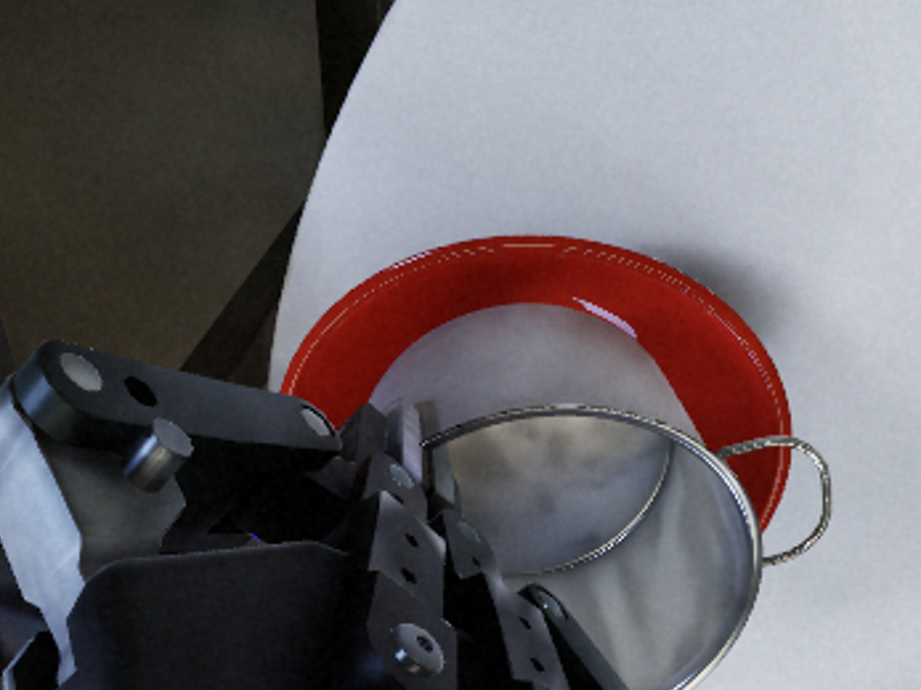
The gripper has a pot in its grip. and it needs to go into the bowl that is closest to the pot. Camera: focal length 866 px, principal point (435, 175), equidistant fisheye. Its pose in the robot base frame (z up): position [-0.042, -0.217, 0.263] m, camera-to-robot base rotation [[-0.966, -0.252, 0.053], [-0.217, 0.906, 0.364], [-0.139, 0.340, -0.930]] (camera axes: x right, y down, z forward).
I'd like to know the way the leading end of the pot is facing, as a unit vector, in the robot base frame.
[0.09, 0.19, -0.98]
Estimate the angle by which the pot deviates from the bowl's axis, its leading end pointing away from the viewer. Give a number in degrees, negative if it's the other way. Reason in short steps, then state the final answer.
Leading end at (520, 451)
50 mm back along its center line: (539, 554)
If it were straight, that would be at (508, 580)
The difference has a component of 24.7 px toward the viewer
At about 2.94 px/mm, that's 24.7 / 2.94 = 8.4 mm
Its back end leans asin(8.4 / 50) = 10° that way, so its leading end points away from the viewer
Answer: 10
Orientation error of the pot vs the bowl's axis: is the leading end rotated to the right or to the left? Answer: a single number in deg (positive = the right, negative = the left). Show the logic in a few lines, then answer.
Leading end at (520, 451)
50 mm back along its center line: (539, 554)
If it were straight, that would be at (508, 580)
The difference has a component of 28.3 px to the right
At about 4.35 px/mm, that's 28.3 / 4.35 = 6.5 mm
Its back end leans asin(6.5 / 50) = 7° that way, so its leading end points to the left
Answer: -7
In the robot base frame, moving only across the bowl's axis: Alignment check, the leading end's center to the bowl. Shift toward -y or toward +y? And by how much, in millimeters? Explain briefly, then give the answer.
Move to the right ≈ 3.4 mm, along [-0.98, -0.21, 0.00]
Move away from the viewer ≈ 21.4 mm, along [-0.21, 0.98, 0.00]
y: 3.4 × -0.21 + 21.4 × 0.98 = 20.3 mm
Answer: +y, 20.3 mm
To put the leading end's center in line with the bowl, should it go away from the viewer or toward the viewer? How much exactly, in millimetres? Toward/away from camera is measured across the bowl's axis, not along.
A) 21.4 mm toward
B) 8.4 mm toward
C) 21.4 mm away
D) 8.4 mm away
C
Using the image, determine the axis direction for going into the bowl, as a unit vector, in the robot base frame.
[0.00, 0.00, -1.00]
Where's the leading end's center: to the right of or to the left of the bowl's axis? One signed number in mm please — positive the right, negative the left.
-3.4
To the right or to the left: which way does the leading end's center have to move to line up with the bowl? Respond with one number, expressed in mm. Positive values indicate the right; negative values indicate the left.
3.4
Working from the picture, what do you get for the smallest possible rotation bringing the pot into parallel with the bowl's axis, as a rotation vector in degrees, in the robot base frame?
[-11, 5, 0]
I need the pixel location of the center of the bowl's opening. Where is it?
(530, 477)
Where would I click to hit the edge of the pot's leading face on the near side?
(528, 301)
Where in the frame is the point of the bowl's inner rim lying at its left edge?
(288, 452)
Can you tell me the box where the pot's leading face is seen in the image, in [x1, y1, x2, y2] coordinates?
[360, 301, 676, 577]
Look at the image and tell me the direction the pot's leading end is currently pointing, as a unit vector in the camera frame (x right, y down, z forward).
[0.01, -0.18, 0.98]
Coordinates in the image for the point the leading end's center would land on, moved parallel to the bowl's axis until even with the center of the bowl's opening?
(523, 421)
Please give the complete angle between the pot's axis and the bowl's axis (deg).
12°
